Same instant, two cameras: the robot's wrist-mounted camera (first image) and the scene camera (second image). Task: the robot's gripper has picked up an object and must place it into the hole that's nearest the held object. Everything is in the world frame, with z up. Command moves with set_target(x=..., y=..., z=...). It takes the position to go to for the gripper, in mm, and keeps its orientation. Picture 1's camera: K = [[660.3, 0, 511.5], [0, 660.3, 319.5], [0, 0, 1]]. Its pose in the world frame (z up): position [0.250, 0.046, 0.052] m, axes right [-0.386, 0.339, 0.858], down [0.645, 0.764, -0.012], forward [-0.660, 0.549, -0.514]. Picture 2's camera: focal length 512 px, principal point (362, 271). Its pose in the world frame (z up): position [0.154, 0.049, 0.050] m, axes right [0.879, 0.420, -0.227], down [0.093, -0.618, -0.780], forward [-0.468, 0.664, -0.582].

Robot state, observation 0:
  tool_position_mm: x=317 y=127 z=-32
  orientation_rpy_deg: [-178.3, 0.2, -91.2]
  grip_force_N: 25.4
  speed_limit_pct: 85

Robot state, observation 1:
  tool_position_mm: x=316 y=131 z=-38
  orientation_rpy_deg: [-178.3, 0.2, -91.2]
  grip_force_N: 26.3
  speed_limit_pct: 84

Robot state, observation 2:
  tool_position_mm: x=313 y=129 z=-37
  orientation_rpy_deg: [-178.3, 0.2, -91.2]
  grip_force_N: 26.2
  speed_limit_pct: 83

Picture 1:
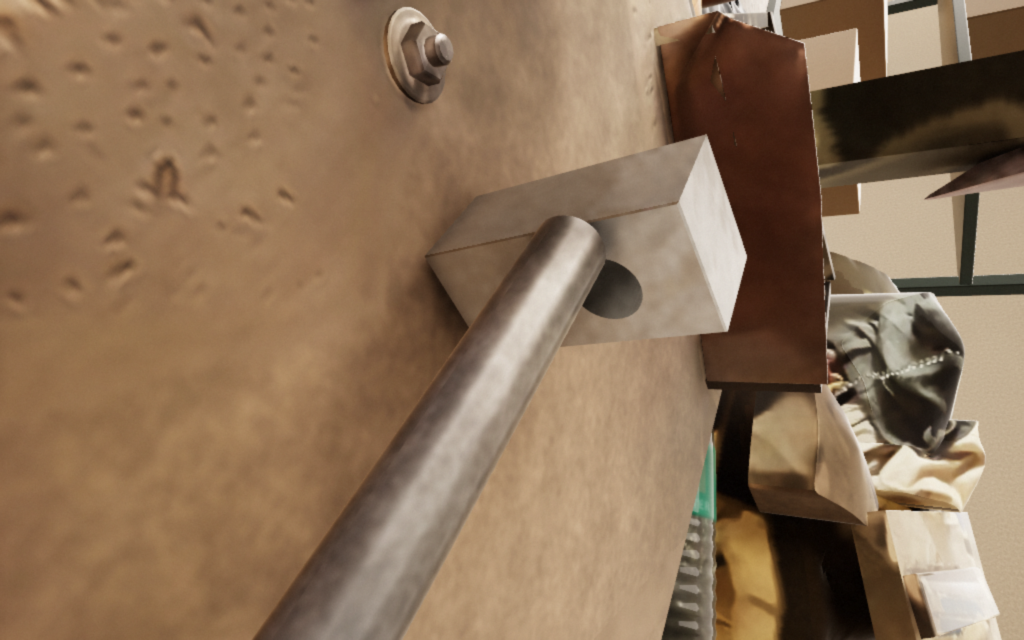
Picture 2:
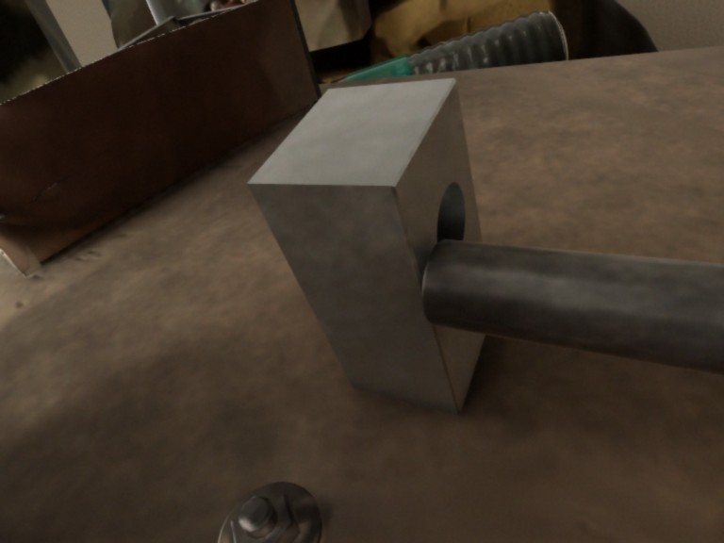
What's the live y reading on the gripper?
129 mm
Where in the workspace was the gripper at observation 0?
x=317 y=127 z=-32
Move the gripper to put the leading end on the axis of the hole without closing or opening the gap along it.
set_target(x=313, y=145, z=-32)
